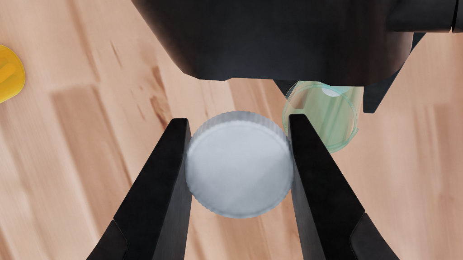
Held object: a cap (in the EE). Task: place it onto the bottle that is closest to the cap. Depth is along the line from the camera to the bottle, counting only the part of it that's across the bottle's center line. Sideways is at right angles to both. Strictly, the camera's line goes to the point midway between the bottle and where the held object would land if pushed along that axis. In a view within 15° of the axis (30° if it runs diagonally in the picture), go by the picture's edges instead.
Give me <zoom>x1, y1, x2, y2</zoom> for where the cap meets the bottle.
<zoom>140, 10, 390, 260</zoom>
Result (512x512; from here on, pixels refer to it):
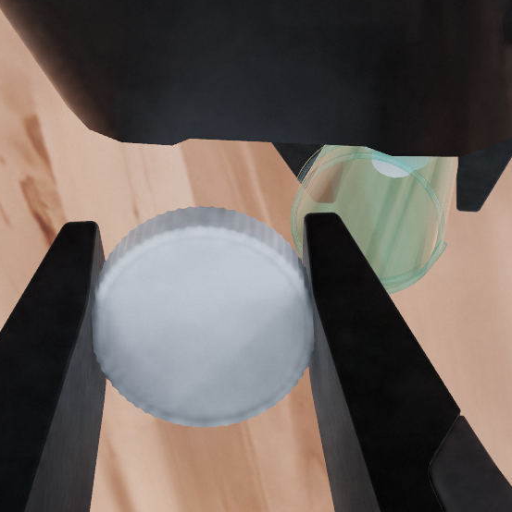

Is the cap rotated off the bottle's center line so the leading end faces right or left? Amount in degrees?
left, 13.0°

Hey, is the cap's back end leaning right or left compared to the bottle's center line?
right

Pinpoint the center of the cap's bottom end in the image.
(203,306)

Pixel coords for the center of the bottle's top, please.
(365,227)

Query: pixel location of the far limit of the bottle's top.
(333,289)

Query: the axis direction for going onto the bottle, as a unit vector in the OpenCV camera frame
[0.27, -0.37, 0.89]

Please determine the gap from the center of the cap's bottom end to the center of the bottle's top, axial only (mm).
37.9 mm

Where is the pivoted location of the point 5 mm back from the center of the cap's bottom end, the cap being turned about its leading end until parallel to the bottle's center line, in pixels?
(192,324)
